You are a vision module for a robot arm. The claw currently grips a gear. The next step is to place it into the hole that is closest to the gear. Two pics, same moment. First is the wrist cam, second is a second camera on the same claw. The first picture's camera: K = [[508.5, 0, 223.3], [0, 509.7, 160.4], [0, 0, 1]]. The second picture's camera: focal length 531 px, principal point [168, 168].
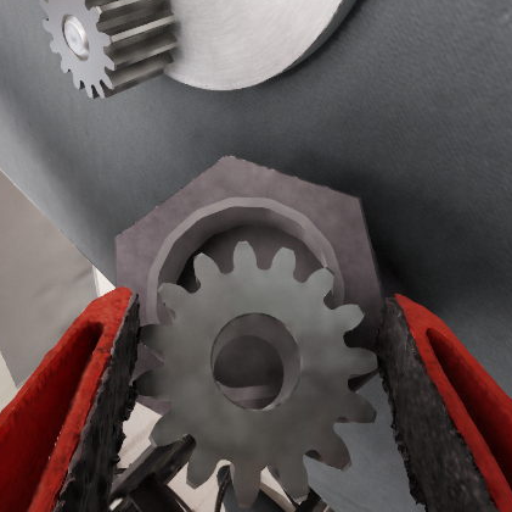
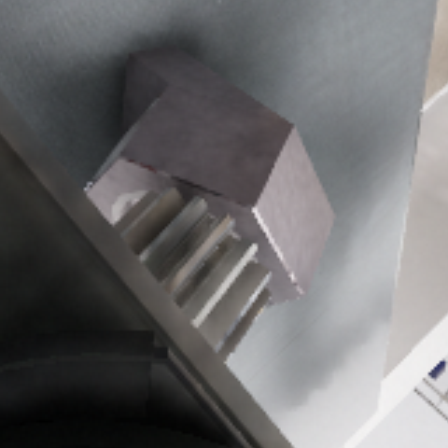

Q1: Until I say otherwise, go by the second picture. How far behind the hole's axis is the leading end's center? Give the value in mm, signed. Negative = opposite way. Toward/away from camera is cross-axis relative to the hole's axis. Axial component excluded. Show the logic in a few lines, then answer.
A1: The second picture: leading end at [201, 251], hole at [182, 246]
The first picture: leading end at [248, 372], hole at [241, 290]
Let g be the gap along the axis, d the offset away from the second picture's camera, and s the offset to the right in the second picture
s ≈ 5.1 mm
In the second picture it looks -1.3 mm out along the axis: 0.89 g + 0.45 d - 0.01 s = -1.3
In the first picture it looks -14.2 mm out along the axis: 0.25 g + 0.94 d + 0.24 s = -14.2
Solving: g = 8.0 mm, d = -18.5 mm
So: -18.5
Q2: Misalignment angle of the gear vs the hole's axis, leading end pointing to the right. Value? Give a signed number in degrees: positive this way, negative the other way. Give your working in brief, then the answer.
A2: Leading end at [201, 251]
10 mm back along its center line: [178, 277]
If it were straight, that would be at [184, 282]
The difference has a component of 7.6 px to the left
At about 3.98 px/mm, that's 7.6 / 3.98 = 1.9 mm
Its back end leans asin(1.9 / 10) = 11° that way, so its leading end points to the right
So: 11
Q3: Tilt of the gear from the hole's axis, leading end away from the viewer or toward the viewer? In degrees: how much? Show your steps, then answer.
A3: Leading end at [201, 251]
10 mm back along its center line: [178, 277]
If it were straight, that would be at [184, 282]
The difference has a component of 1.0 px toward the viewer
At about 1.59 px/mm, that's 1.0 / 1.59 = 0.6 mm
Its back end leans asin(0.6 / 10) = 3° that way, so its leading end points away from the viewer
So: away, 3 deg
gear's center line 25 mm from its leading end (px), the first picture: [256, 360]
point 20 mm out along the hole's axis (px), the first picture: [226, 270]
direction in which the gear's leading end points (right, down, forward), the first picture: [-0.01, 0.45, 0.89]
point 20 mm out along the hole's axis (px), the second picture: [151, 302]
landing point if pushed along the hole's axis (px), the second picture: [213, 228]
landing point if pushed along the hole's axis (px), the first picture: [253, 374]
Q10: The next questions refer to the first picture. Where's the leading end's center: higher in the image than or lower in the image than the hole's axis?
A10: lower
